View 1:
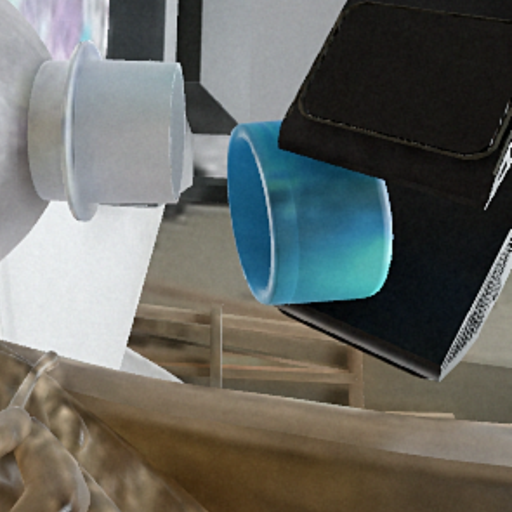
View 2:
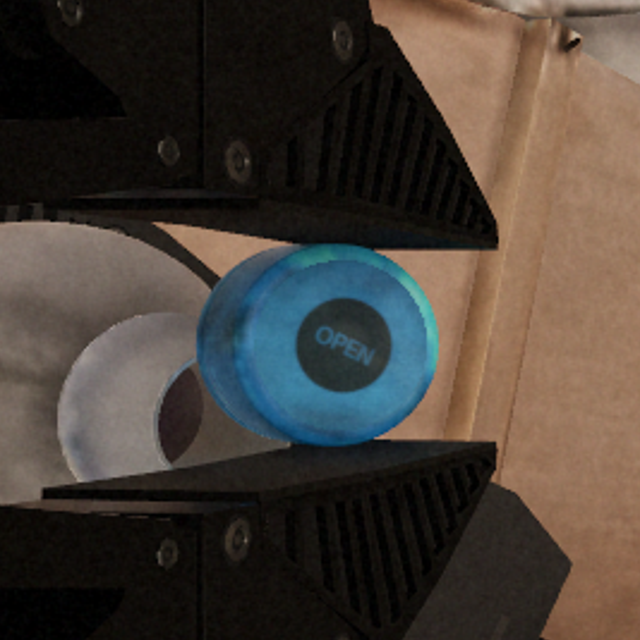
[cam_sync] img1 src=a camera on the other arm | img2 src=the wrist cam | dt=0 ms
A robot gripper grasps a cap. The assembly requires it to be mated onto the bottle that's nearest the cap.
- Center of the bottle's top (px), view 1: (178, 133)
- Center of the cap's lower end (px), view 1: (248, 212)
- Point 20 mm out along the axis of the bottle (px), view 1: (305, 136)
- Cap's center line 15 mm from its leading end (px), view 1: (341, 205)
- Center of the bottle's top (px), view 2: (225, 421)
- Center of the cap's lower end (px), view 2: (302, 343)
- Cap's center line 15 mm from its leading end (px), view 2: (339, 345)
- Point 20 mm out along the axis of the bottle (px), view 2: (306, 430)
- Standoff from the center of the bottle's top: 11.6 mm
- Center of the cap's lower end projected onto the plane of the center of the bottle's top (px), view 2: (256, 340)
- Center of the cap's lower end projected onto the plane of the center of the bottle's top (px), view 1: (178, 207)
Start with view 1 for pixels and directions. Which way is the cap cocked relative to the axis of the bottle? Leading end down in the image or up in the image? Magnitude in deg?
Down, 8°
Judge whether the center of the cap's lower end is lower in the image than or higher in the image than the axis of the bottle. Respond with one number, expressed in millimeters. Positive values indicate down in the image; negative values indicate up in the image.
13.3
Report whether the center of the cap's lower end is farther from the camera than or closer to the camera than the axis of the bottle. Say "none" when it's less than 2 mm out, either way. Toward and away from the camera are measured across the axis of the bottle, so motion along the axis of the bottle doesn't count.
Farther
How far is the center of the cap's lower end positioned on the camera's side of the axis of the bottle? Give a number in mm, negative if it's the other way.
-3.4
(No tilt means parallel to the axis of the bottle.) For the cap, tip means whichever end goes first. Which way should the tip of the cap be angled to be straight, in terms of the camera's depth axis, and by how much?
Away from the camera, 14°
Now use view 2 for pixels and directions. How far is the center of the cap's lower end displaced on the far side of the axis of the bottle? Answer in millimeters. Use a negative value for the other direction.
3.5
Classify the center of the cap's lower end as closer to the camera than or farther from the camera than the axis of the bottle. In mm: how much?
Farther, 3.5 mm
